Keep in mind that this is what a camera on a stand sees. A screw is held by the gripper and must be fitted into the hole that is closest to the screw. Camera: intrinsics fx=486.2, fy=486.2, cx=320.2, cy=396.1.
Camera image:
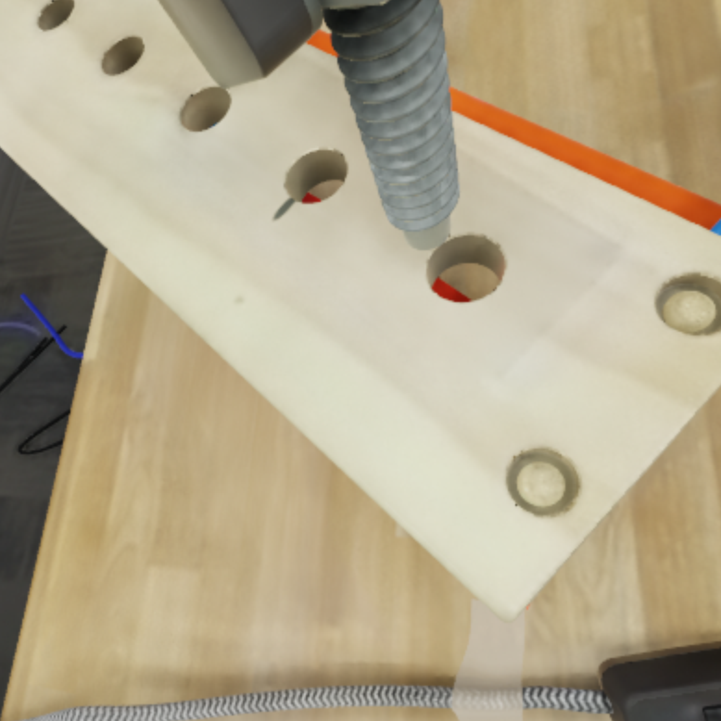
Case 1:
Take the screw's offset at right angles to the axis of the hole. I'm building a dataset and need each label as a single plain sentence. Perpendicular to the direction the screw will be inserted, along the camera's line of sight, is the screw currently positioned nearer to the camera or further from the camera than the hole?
It is positioned nearer to the camera.
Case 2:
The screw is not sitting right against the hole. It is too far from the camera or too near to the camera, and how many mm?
Too near to the camera, by 1.1 mm.
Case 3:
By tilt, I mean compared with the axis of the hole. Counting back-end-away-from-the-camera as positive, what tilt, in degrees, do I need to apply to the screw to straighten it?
-2 degrees
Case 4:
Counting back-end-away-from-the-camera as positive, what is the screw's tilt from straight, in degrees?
2 degrees
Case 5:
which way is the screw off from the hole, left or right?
left
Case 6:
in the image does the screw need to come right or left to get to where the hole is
right
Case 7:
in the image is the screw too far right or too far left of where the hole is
too far left
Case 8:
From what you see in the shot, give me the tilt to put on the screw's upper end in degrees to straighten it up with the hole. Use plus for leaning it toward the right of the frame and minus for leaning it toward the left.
2°
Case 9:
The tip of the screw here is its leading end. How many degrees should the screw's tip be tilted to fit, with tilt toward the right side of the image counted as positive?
-2°
